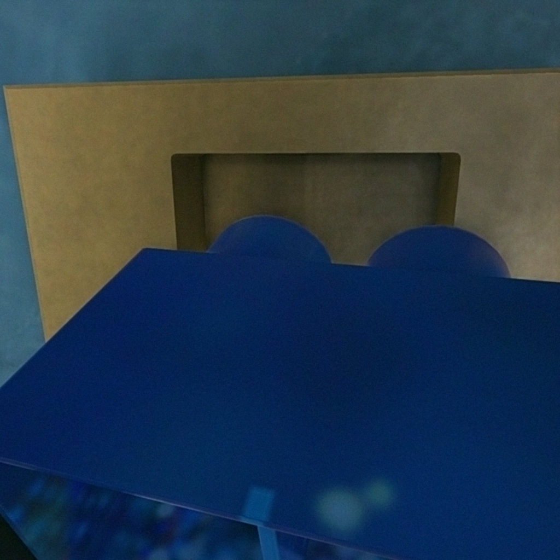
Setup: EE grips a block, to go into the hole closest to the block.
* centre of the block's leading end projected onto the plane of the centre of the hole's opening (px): (349, 314)
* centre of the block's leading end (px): (348, 332)
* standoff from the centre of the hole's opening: 12 mm

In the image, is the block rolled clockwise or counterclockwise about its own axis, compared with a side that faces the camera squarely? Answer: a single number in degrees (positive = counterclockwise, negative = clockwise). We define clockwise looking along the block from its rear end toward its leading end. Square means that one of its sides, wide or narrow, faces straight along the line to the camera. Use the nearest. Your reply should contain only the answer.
7.7
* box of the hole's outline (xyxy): [170, 152, 461, 421]
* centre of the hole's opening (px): (306, 292)

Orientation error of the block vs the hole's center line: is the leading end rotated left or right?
right

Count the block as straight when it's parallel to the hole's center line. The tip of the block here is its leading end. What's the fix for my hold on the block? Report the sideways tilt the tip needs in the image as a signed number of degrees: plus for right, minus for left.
-3.8°

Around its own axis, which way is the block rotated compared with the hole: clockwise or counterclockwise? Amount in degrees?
clockwise, 0.3°
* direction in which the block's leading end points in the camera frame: [0.26, -0.56, 0.79]

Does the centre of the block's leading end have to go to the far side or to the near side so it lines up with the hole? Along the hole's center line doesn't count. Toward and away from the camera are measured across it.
near side
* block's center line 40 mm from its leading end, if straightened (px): (344, 445)
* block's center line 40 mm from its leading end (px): (312, 503)
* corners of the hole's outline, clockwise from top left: (170, 153), (461, 152), (432, 421), (187, 399)

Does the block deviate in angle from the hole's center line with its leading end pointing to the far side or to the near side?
near side
